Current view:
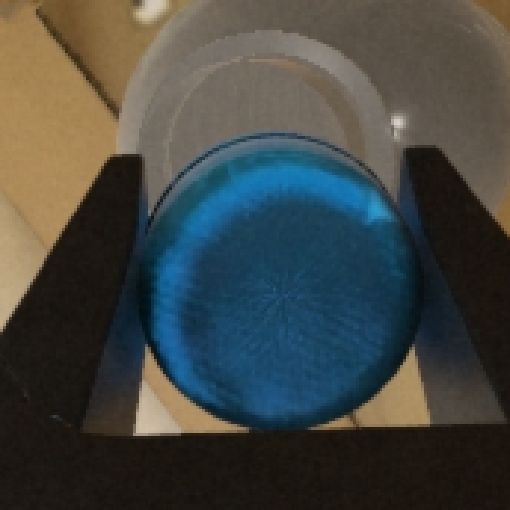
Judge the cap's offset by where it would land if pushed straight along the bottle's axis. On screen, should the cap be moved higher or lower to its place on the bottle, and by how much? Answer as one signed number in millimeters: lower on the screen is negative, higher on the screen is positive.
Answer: +11.1 mm
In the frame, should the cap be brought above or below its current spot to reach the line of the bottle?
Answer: Above
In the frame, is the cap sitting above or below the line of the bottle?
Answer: Below
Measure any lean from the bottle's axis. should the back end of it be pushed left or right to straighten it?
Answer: left
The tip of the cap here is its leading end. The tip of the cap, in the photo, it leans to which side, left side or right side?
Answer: left
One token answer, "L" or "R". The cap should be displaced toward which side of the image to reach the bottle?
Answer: L
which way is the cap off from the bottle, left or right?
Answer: right
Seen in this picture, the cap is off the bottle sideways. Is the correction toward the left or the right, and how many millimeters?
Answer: Toward the left, 4.7 mm
